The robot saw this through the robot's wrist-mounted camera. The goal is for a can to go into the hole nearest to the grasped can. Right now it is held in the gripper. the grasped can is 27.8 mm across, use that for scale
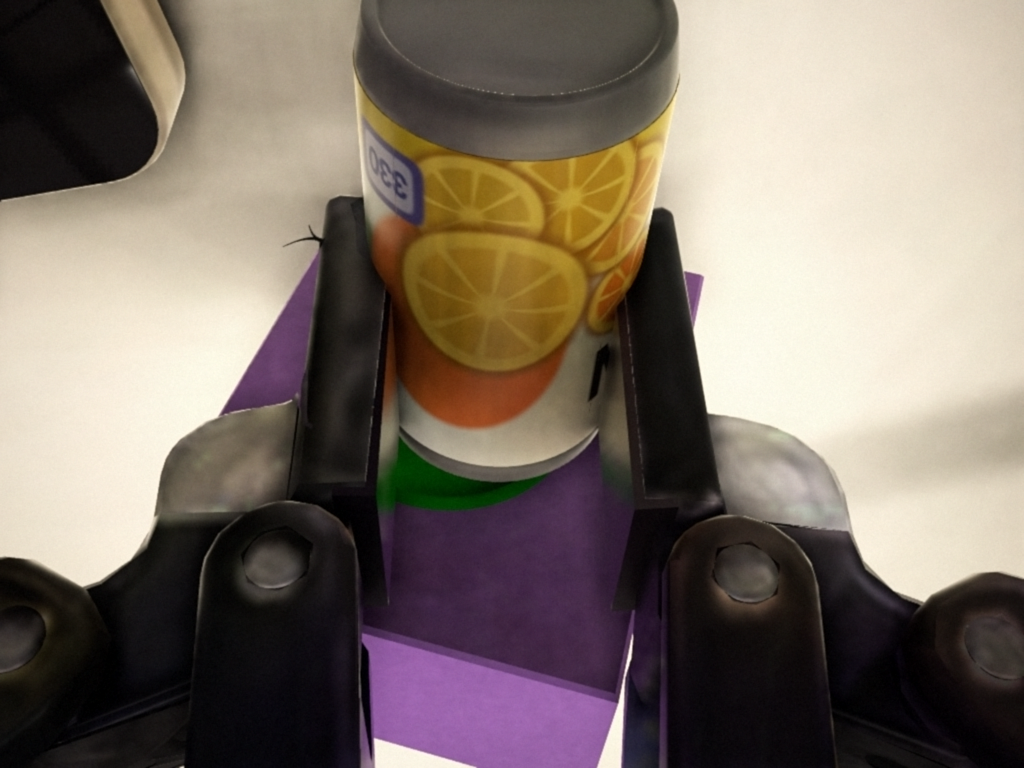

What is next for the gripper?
Tilt the can's tail end 4° away from the camera, pivoting on its leading end. Shift the can 5.7 mm left and 3.9 mm away from the camera. Then push it straight in.

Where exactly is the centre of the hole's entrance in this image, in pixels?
[448, 405]

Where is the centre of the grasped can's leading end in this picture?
[496, 388]

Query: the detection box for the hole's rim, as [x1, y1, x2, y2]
[334, 326, 559, 497]

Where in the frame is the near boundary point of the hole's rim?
[440, 496]

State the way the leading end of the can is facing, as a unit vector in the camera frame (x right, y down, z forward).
[-0.05, 0.62, 0.78]

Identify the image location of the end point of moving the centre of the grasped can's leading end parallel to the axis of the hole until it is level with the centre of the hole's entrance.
[491, 432]
